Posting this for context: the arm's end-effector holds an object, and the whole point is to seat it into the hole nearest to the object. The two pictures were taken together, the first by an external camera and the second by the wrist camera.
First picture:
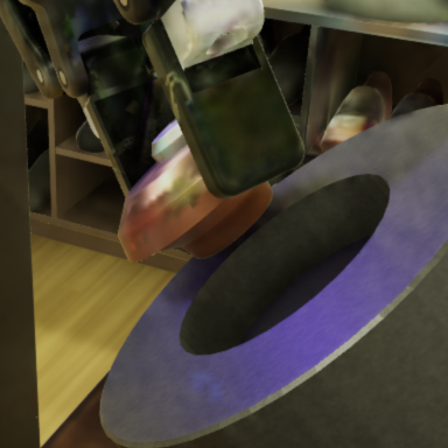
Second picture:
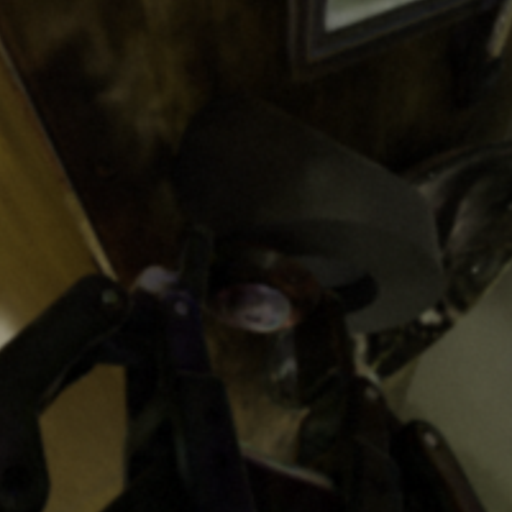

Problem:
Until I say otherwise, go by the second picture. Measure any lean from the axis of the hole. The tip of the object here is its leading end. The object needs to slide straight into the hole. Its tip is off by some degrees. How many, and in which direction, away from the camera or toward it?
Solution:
2 degrees, away from the camera.
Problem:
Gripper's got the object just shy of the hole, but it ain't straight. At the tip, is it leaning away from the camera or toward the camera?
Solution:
Away
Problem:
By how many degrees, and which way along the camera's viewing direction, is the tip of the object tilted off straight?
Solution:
2° away from the camera
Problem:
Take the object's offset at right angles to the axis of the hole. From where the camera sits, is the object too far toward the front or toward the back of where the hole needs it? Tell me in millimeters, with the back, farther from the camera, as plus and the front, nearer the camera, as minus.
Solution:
-24 mm
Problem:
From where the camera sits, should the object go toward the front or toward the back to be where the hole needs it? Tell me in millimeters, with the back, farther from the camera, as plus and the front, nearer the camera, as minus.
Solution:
+24 mm
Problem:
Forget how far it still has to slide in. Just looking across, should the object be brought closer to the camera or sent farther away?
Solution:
farther away
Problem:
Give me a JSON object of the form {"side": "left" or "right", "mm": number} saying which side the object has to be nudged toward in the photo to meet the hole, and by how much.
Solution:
{"side": "right", "mm": 22}
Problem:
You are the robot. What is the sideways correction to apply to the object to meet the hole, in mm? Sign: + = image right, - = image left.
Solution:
+22 mm
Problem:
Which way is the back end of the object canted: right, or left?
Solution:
It's canted left.
